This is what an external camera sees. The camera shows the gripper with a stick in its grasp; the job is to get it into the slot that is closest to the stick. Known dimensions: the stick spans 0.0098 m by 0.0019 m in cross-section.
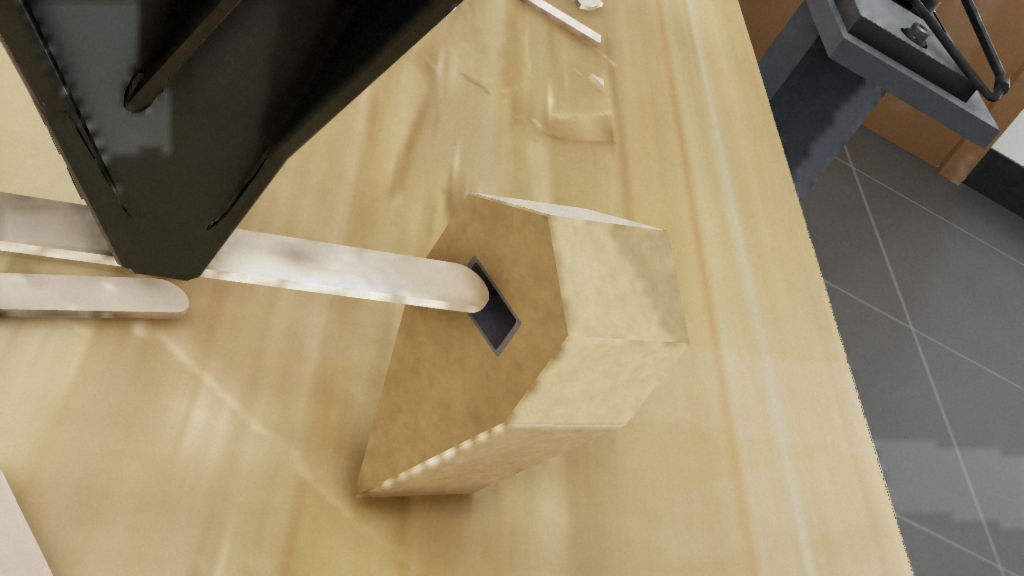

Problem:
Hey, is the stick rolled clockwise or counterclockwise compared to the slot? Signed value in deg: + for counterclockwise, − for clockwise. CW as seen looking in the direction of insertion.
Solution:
-6
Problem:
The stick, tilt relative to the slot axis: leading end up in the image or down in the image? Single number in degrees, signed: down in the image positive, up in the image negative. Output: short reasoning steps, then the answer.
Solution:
Leading end at [484, 290]
50 mm back along its center line: [223, 252]
If it were straight, that would be at [238, 269]
The difference has a component of 15.9 px up in the image
At about 6.71 px/mm, that's 15.9 / 6.71 = 2.4 mm
Its tail end leans asin(2.4 / 50) = 3° that way, so its leading end points down in the image
Answer: 3
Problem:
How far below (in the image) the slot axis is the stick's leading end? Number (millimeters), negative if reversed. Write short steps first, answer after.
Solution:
Leading end at [484, 290], slot at [485, 305]
Gap along the axis ≈ 3.0 mm
Pushed straight in, it lands at [497, 292]
Its miss has a component of 14.7 px up in the image
Scale that way ≈ 5.81 px/mm
Offset = 14.7 / 5.81 = 2.5 mm
Answer: -2.5
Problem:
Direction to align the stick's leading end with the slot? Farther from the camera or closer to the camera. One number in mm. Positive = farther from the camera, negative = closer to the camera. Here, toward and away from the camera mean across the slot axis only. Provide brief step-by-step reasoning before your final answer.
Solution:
Leading end at [484, 290], slot at [485, 305]
Gap along the axis ≈ 3.0 mm
Pushed straight in, it lands at [497, 292]
Its miss has a component of 10.8 px closer to the camera
Scale that way ≈ 3.98 px/mm
Offset = 10.8 / 3.98 = 2.7 mm
Answer: 2.7
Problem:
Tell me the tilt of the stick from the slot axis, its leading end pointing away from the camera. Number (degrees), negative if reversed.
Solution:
-5
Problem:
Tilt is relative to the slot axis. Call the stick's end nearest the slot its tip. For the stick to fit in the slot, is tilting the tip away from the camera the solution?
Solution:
Yes
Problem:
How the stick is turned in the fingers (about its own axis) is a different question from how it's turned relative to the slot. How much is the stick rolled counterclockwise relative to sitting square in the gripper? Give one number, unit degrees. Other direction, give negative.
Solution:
-6
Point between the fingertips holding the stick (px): [96, 237]
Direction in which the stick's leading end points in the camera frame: [0.77, 0.12, 0.62]
